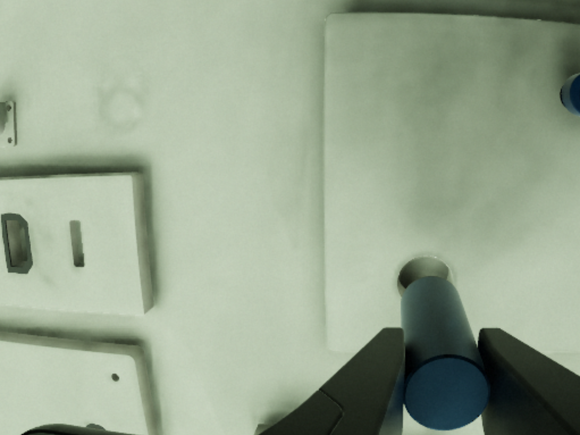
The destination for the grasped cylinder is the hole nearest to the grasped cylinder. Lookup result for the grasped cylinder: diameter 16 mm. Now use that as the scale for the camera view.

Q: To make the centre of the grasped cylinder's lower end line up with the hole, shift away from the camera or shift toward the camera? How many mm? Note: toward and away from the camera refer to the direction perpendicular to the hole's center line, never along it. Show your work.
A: Leading end at [430, 304], hole at [425, 282]
Gap along the axis ≈ 24.7 mm
Pushed straight in, it lands at [425, 277]
Its miss has a component of 5.6 px toward the camera
Scale that way ≈ 3.09 px/mm
Offset = 5.6 / 3.09 = 1.8 mm
=> 1.8 mm away

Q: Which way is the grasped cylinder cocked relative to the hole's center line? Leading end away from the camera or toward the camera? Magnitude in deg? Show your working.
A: If it were straight, the grasped cylinder would be seen about 20° from end-on
It's seen about 20° from end-on
Its tail end leans 20 - 20 = 0°
=> 0 degrees
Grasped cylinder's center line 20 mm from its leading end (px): [435, 333]
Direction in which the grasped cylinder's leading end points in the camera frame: [0.03, -0.22, 0.97]
